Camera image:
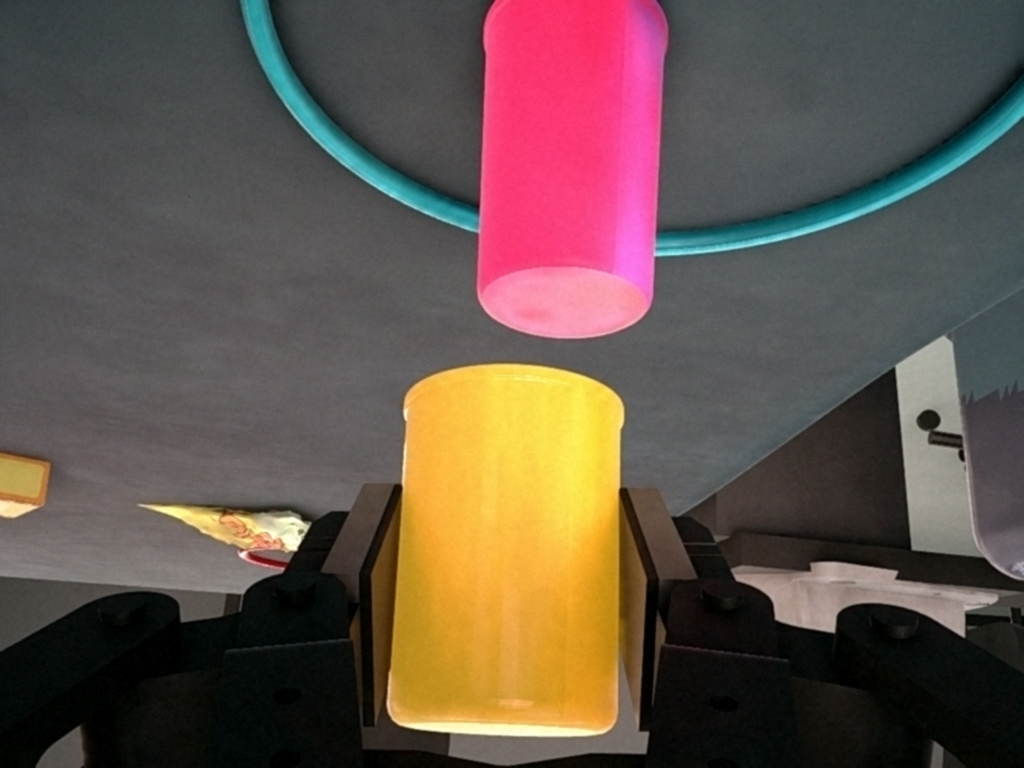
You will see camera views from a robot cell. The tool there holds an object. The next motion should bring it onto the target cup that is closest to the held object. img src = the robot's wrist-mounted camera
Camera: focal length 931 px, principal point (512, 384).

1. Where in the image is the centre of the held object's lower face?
(514, 409)
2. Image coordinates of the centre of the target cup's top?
(564, 308)
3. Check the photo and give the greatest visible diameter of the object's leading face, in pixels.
218
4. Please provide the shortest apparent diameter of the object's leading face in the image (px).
82
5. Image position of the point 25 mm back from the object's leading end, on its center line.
(508, 554)
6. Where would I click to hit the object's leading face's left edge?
(405, 405)
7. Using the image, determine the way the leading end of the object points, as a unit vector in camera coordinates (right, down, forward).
[0.04, -0.92, 0.40]
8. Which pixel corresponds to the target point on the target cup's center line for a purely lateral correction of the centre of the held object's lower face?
(560, 385)
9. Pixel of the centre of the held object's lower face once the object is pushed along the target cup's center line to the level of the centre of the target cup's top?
(518, 338)
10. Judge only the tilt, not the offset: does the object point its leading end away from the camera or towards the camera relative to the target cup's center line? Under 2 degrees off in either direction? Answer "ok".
Away
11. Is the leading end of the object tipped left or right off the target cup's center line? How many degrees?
1.2 degrees left
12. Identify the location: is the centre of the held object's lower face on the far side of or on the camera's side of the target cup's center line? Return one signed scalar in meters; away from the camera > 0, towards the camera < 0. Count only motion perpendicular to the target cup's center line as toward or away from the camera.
0.0133
